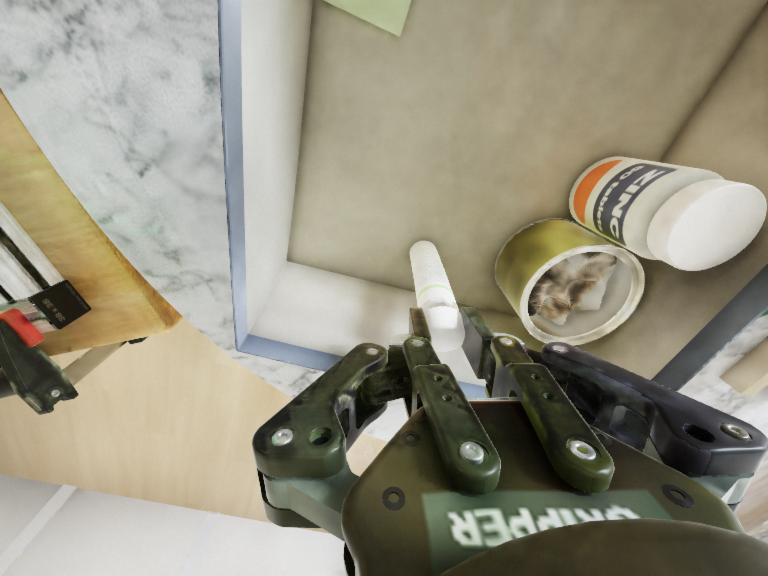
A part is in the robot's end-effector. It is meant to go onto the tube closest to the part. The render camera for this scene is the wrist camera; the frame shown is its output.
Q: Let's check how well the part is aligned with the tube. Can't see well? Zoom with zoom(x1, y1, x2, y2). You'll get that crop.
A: zoom(390, 260, 490, 360)
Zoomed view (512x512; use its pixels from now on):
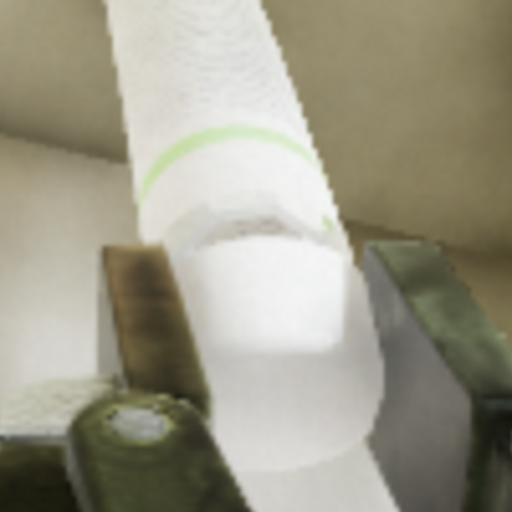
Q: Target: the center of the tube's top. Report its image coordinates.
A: (249, 274)
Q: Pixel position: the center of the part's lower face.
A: (256, 308)
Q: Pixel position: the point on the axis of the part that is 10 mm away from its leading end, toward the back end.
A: (267, 381)
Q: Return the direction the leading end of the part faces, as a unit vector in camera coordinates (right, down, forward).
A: [0.01, -0.70, 0.72]
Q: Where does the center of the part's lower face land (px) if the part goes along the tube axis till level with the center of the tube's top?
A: (242, 255)
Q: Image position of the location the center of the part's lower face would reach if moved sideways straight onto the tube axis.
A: (264, 328)
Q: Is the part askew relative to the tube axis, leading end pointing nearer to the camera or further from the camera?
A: nearer
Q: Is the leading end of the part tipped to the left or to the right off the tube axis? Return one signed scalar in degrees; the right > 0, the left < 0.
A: 5
